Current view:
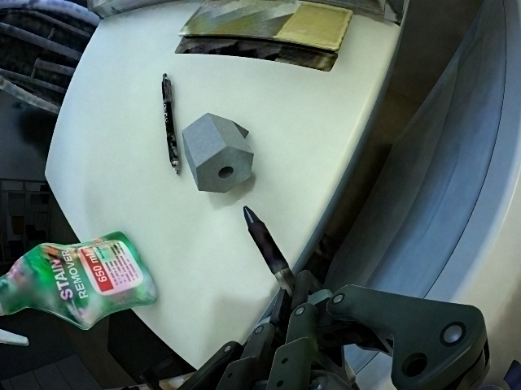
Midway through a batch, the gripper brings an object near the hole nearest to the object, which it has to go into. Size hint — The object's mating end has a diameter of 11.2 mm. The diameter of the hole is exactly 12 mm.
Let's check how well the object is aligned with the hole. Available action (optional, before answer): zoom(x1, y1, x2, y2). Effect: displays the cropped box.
zoom(170, 130, 310, 270)
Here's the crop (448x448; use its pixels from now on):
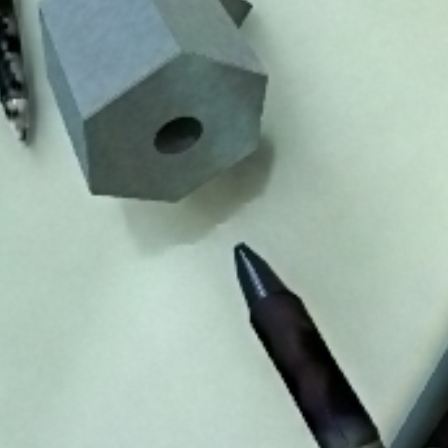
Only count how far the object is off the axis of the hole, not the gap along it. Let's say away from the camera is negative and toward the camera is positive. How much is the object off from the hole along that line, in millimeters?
-2 mm
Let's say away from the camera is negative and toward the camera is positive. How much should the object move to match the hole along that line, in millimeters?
+2 mm
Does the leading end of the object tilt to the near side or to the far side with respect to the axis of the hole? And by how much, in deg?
4° to the near side
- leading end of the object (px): (238, 246)
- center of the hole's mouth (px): (178, 135)
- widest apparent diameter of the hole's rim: 52 px
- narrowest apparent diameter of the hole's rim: 33 px
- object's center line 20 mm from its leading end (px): (283, 327)
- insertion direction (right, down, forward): [-0.44, -0.74, 0.51]
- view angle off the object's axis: 64°
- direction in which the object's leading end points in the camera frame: [-0.46, -0.76, 0.45]
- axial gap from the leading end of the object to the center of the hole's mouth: 32 mm
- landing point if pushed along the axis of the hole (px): (183, 140)
